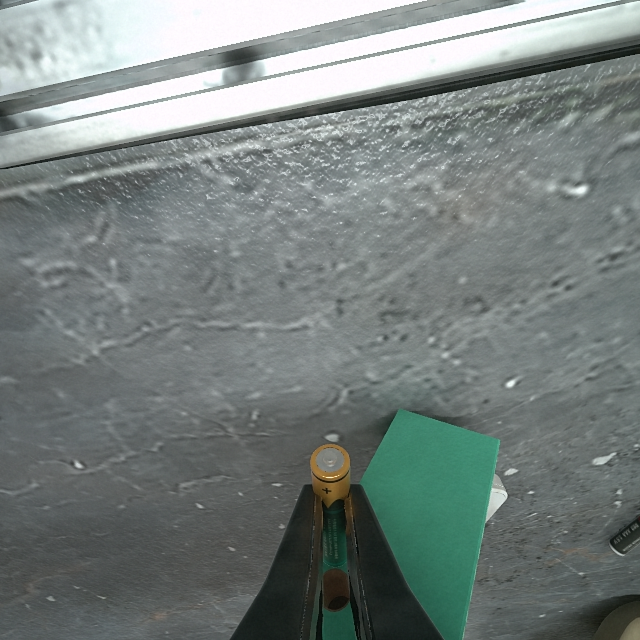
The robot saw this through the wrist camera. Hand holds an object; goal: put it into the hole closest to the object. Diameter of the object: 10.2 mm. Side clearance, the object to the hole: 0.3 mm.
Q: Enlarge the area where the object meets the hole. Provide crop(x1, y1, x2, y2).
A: crop(260, 460, 440, 640)
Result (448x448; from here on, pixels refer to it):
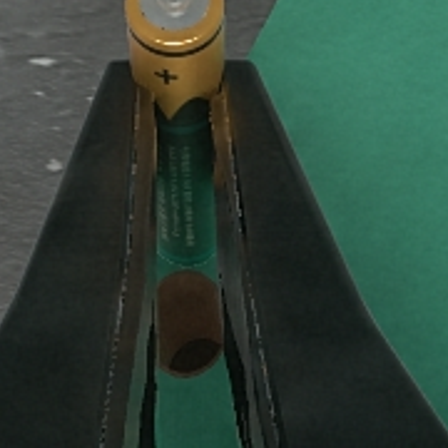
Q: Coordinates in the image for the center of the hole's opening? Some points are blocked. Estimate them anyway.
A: (185, 321)
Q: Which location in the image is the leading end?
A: (186, 224)
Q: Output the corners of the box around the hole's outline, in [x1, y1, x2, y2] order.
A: [145, 274, 225, 372]
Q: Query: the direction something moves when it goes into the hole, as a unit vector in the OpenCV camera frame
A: [0.15, 0.87, 0.48]
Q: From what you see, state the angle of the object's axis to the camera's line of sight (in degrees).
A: 26°
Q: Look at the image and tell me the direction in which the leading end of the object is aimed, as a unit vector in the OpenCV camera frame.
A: [0.05, 0.88, 0.48]
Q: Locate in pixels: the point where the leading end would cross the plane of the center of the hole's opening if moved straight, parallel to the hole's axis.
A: (201, 283)
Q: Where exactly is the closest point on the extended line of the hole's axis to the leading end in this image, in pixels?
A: (169, 262)
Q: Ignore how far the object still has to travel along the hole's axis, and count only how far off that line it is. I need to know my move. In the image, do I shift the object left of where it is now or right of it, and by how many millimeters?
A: Left of it, 3.3 mm
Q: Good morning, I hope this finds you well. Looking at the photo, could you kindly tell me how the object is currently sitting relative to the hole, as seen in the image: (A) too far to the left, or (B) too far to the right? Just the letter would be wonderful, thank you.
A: B
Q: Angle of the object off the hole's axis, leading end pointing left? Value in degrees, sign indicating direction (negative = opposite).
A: 5
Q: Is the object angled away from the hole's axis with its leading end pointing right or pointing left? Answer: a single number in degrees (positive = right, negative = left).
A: -5
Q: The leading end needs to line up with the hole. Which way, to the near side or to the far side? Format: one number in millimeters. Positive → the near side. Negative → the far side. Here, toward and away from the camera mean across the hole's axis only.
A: 3.4
